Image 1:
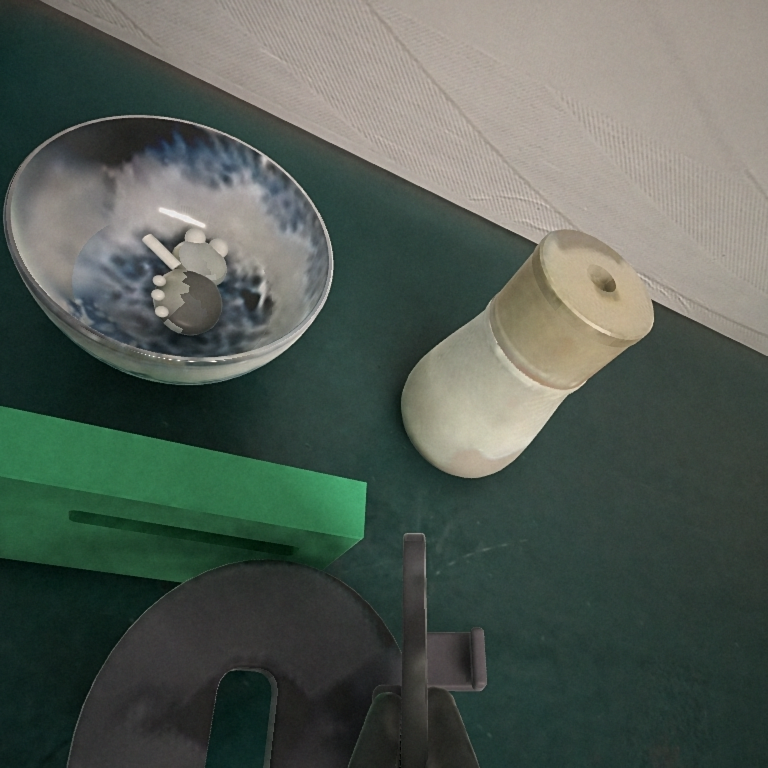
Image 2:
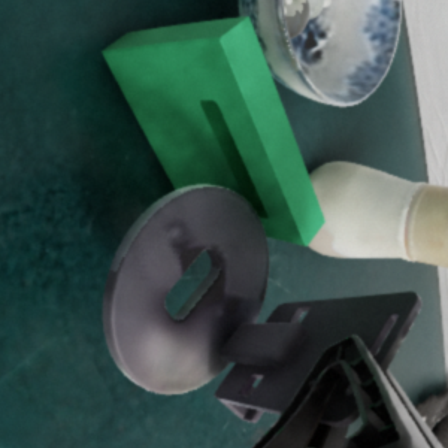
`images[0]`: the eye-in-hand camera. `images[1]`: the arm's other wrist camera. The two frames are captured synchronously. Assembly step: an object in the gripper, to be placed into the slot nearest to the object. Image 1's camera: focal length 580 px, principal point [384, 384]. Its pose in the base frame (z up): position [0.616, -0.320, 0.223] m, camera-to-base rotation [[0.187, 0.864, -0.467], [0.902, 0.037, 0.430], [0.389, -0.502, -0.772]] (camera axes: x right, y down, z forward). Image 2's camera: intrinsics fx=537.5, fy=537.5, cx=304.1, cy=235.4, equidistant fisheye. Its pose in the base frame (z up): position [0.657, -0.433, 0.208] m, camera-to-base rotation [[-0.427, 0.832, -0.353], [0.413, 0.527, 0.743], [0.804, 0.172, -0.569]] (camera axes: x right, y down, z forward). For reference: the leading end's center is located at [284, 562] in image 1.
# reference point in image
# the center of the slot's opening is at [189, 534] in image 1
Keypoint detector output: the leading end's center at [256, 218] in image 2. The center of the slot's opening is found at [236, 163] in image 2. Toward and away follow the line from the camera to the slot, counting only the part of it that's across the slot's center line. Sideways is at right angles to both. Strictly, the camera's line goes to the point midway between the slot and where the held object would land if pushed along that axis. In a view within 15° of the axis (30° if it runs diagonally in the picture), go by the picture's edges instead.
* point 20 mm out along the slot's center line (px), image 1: [172, 609]
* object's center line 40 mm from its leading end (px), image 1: [266, 721]
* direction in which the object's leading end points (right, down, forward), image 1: [0.02, -0.84, 0.55]
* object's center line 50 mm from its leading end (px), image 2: [187, 303]
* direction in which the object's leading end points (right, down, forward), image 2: [0.51, -0.69, 0.51]
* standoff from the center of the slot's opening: 3.9 mm
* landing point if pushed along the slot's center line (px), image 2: [261, 212]
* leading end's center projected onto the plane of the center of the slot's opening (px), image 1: [286, 548]
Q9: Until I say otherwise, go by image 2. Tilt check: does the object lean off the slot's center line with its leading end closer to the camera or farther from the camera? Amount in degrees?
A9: closer, 1°
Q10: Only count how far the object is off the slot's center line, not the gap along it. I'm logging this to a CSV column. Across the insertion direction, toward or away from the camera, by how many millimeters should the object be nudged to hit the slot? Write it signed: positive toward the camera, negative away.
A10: 16.6
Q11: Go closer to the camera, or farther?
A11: Closer.
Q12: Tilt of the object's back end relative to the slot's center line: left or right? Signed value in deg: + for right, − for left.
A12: 0
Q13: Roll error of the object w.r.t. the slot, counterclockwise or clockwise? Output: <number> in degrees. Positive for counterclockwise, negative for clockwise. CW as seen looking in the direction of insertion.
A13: -1
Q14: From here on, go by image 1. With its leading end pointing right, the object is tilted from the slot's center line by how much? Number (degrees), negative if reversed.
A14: -1
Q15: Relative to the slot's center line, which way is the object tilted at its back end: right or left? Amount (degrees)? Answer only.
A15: right, 1°
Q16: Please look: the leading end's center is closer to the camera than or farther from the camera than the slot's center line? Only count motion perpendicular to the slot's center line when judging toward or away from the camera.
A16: farther
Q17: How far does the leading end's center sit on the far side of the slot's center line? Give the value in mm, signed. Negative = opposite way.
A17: 2.7
